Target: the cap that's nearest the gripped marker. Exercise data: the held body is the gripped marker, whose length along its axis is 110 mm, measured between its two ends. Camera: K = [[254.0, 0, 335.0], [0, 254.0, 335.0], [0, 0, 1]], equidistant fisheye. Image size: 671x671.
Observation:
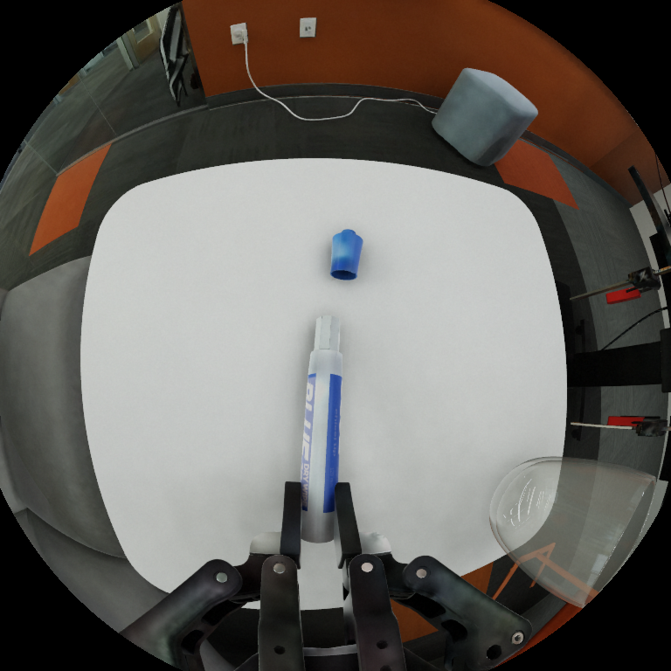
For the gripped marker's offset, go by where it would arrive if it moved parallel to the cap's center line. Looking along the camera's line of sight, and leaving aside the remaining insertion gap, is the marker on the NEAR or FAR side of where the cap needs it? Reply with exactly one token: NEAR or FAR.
NEAR

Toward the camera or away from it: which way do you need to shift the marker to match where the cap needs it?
Away

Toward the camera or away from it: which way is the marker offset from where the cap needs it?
Toward

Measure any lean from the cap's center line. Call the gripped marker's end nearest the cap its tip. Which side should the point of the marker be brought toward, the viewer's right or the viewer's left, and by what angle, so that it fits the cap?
The viewer's right, 3°

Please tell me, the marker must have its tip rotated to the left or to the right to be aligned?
To the right.

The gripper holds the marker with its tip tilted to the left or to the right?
The tip is tilted to the left.

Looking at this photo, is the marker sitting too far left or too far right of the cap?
It's sitting too far left.

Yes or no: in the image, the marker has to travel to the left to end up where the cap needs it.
No

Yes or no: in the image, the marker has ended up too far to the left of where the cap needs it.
Yes

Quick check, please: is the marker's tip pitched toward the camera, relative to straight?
No

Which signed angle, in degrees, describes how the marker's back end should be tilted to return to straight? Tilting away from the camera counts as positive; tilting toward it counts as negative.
+14°

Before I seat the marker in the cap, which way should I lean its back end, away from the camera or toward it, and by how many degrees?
Away from the camera, by 14 degrees.
